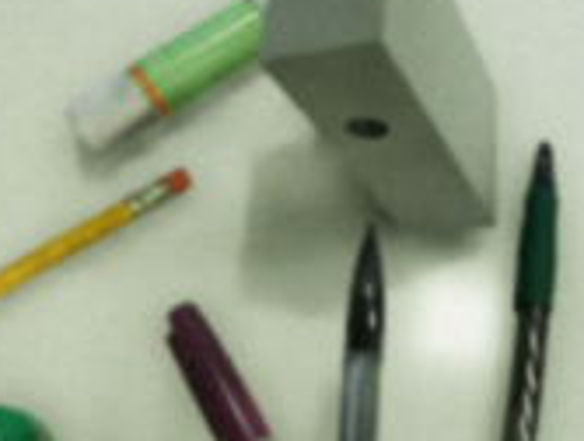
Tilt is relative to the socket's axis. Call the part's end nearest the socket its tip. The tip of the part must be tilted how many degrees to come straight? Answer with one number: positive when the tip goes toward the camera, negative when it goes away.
-4°

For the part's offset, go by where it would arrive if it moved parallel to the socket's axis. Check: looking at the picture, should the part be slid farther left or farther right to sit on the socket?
Farther left

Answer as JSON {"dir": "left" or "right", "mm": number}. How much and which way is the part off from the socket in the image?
{"dir": "right", "mm": 2.6}
